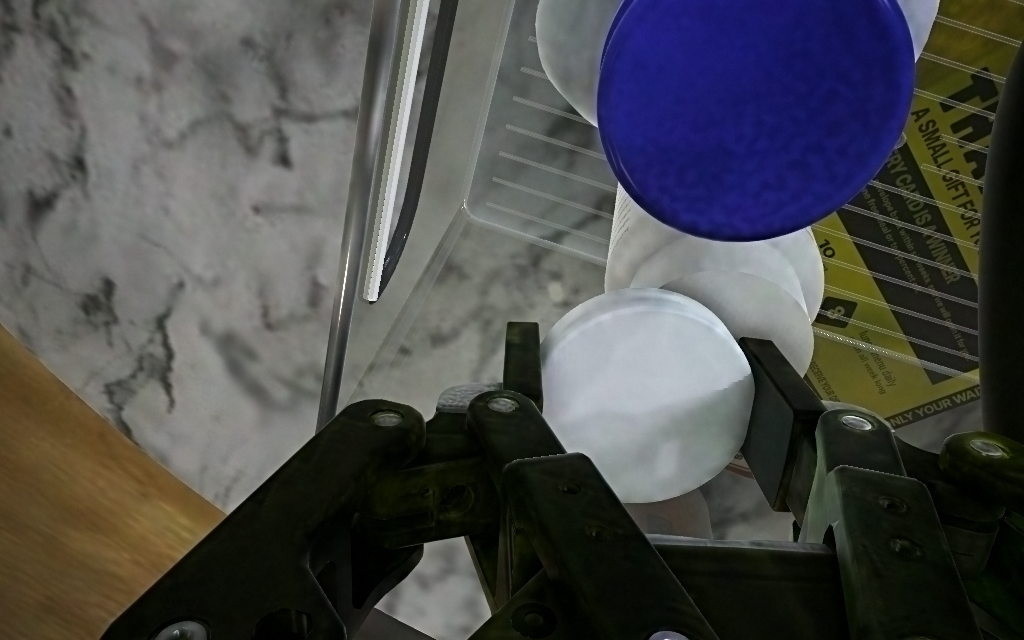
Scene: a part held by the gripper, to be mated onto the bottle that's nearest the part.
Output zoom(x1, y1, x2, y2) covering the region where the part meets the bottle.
zoom(430, 110, 920, 600)
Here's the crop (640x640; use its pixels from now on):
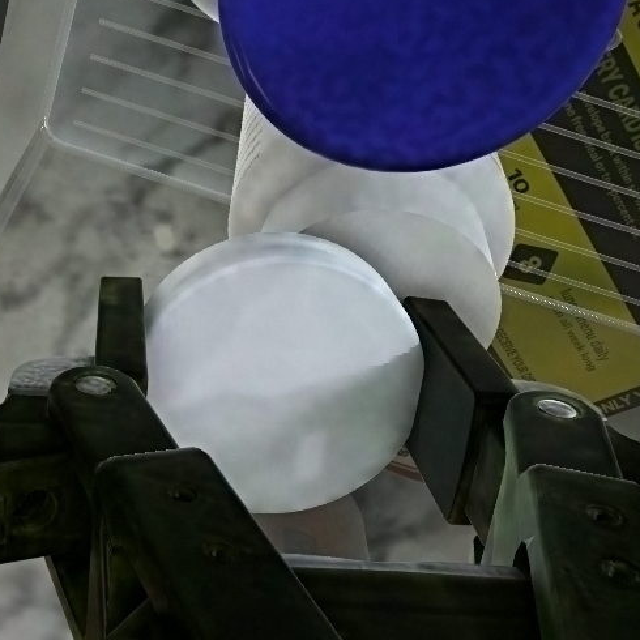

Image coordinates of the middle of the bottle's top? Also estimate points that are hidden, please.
(373, 313)

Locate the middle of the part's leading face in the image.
(267, 360)

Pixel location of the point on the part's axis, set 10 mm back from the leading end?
(276, 390)

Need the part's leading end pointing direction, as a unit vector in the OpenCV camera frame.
[0.00, -0.39, 0.92]

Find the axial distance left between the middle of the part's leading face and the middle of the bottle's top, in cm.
0.84 cm

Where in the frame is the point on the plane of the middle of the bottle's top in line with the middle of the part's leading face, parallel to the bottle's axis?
(269, 330)

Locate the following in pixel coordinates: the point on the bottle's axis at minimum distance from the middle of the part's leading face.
(376, 343)

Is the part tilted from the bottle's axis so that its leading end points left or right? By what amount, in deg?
left, 11°

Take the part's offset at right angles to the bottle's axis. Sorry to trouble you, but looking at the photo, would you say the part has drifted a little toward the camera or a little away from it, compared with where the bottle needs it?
away

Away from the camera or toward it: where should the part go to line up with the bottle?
Toward it

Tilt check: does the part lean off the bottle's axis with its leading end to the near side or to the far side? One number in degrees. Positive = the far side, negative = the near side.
10

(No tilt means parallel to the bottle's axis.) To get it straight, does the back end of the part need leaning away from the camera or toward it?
Away from the camera
